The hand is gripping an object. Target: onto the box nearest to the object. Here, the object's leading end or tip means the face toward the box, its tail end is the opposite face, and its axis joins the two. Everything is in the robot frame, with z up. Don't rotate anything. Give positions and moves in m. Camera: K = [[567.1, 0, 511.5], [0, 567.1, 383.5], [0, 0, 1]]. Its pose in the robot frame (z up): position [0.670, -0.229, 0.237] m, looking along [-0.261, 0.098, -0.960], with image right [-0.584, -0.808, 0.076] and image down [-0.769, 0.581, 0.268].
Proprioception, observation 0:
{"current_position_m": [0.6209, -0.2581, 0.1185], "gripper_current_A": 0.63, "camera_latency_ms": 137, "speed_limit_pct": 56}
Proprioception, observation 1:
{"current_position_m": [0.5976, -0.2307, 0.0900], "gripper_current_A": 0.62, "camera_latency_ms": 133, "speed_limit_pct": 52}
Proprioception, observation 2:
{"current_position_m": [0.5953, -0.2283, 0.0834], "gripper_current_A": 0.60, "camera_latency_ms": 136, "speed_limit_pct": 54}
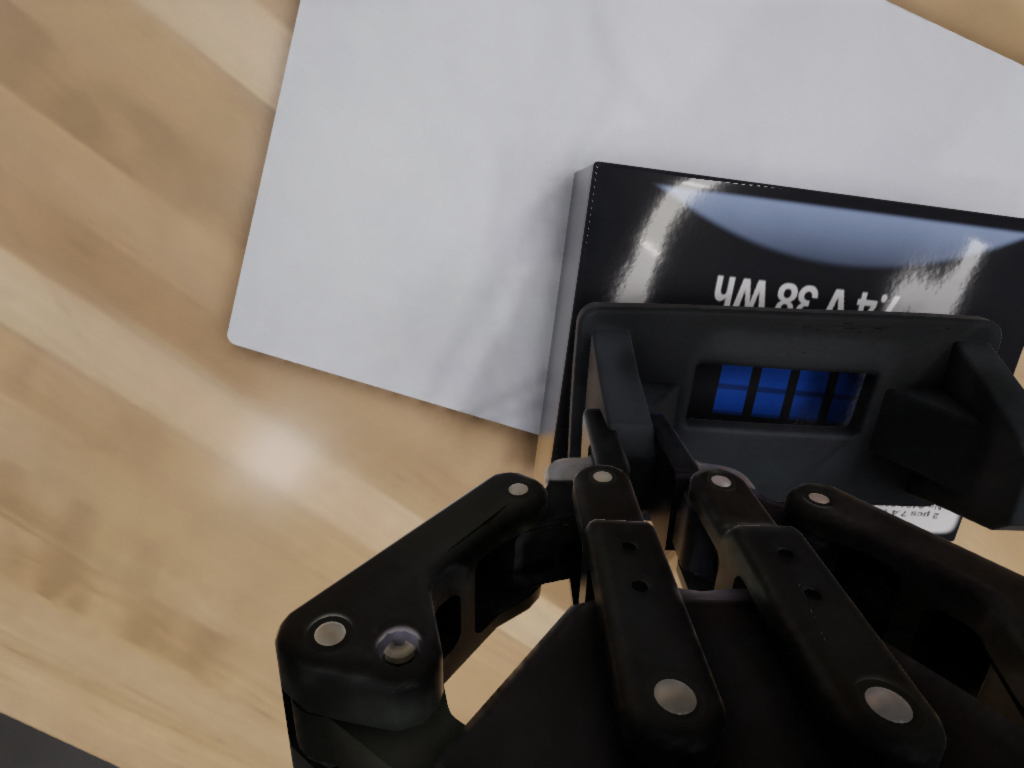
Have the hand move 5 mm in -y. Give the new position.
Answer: [0.5953, -0.2333, 0.0834]
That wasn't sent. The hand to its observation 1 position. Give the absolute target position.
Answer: [0.5976, -0.2307, 0.0900]
